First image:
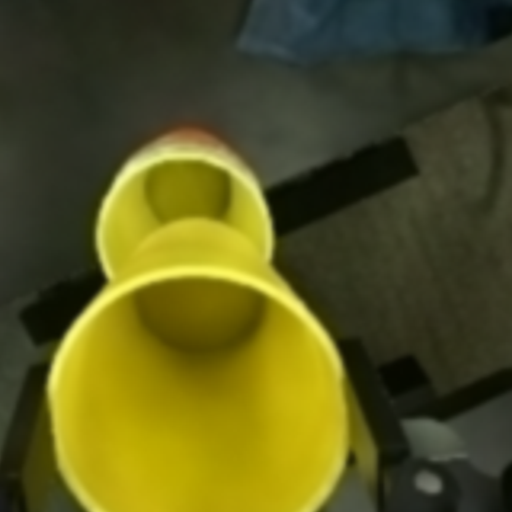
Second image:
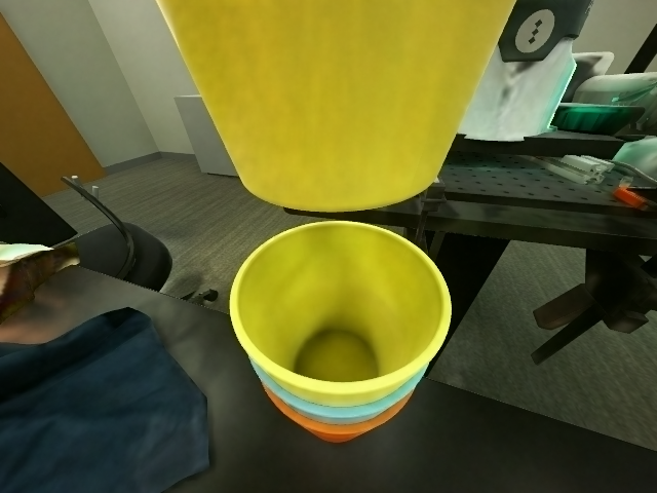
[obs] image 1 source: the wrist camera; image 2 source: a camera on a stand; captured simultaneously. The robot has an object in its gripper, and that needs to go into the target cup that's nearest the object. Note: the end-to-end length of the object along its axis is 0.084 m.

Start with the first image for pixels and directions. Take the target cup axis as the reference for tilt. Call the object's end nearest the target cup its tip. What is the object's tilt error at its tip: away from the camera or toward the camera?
The tip is off by 2° away from the camera.
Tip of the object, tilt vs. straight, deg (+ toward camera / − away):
-2°
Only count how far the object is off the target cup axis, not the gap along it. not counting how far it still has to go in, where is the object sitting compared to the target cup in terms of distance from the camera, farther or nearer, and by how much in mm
farther, 5.5 mm
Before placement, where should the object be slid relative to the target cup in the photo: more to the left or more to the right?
It should be slid more to the left.
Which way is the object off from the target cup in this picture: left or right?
right
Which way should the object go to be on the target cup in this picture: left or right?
left
